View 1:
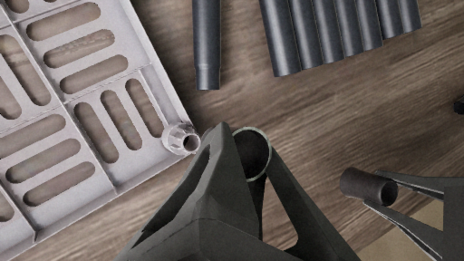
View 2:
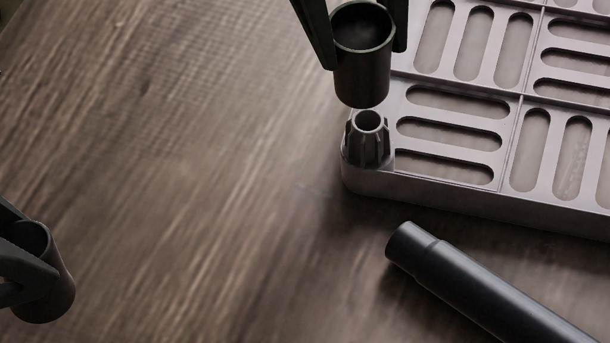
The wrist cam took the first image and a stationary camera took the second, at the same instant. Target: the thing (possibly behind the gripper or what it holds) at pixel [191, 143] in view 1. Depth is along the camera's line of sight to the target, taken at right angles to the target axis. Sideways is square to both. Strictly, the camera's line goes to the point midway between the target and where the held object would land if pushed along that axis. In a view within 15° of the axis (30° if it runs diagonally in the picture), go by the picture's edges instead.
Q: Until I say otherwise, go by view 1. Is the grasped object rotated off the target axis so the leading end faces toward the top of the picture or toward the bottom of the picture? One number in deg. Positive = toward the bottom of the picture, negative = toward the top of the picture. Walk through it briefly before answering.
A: Leading end at (217, 143)
30 mm back along its center line: (239, 151)
If it were straight, that would be at (238, 151)
The difference has a component of 0.5 px toward the top of the picture
At about 1.93 px/mm, that's 0.5 / 1.93 = 0.3 mm
Its tail end leans asin(0.3 / 30) = 1° that way, so its leading end points toward the bottom of the picture
Answer: 1
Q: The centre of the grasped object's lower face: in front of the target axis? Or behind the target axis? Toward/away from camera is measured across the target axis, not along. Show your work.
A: View 1: leading end at (217, 143), target at (191, 143)
View 2: leading end at (362, 89), target at (367, 120)
Let g be the gap along the axis, d the offset away from view 1's camera, and s the offset downward in view 1
s ≈ -6.1 mm
In view 1 it looks 14.3 mm out along the axis: 0.31 g + 0.95 d + 0.04 s = 14.3
In view 2 it looks 12.8 mm out along the axis: 0.62 g - 0.32 d + 0.71 s = 12.8
Solving: g = 30.4 mm, d = 5.4 mm
Answer: behind
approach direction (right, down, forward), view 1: [-0.40, -0.10, 0.91]
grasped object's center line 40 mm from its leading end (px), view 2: (360, 25)
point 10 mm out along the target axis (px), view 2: (367, 105)
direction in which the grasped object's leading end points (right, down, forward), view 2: [0.04, 0.58, 0.81]
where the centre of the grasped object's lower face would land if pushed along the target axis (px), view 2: (362, 134)
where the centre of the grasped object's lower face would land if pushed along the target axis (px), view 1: (201, 137)
